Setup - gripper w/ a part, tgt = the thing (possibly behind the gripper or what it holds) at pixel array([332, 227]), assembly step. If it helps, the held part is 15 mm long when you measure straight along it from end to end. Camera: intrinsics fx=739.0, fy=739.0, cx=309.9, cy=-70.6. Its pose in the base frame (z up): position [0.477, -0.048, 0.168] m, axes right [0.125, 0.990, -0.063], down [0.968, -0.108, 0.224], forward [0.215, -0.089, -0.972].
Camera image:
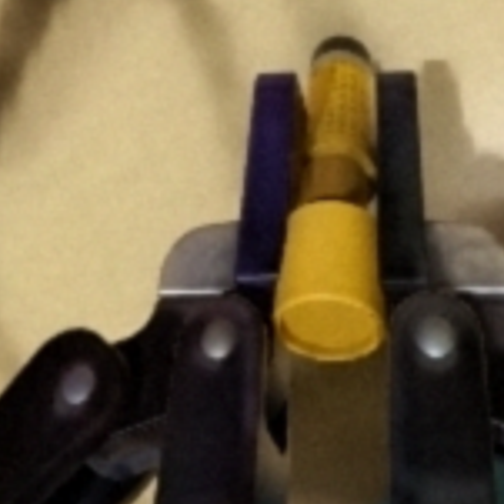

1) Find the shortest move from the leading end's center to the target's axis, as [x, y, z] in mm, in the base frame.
[1.6, -0.5, 0.0]
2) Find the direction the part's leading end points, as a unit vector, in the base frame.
[-0.31, 0.05, -0.95]
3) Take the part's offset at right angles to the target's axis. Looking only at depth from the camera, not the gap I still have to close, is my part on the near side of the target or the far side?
It's on the near side.
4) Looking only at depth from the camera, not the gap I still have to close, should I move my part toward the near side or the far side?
Toward the far side.
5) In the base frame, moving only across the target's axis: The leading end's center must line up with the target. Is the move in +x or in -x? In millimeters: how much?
1.6 mm +x
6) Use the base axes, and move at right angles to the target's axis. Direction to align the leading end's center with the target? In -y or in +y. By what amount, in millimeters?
0.5 mm -y
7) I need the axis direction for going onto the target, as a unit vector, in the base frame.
[0.00, 0.00, -1.00]
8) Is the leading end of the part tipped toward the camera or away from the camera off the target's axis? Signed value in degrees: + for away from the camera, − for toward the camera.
-18
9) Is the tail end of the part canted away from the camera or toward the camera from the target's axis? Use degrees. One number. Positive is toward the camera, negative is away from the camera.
-18
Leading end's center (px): (333, 232)
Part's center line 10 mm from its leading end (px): (330, 293)
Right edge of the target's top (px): (369, 230)
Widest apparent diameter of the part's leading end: 100 px
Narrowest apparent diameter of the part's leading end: 64 px
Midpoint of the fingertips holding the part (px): (340, 104)
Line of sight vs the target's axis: 35°
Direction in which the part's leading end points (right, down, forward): [0.07, -0.52, 0.85]
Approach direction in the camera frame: [0.06, -0.22, 0.97]
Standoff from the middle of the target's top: 3.5 mm
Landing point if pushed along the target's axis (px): (334, 218)
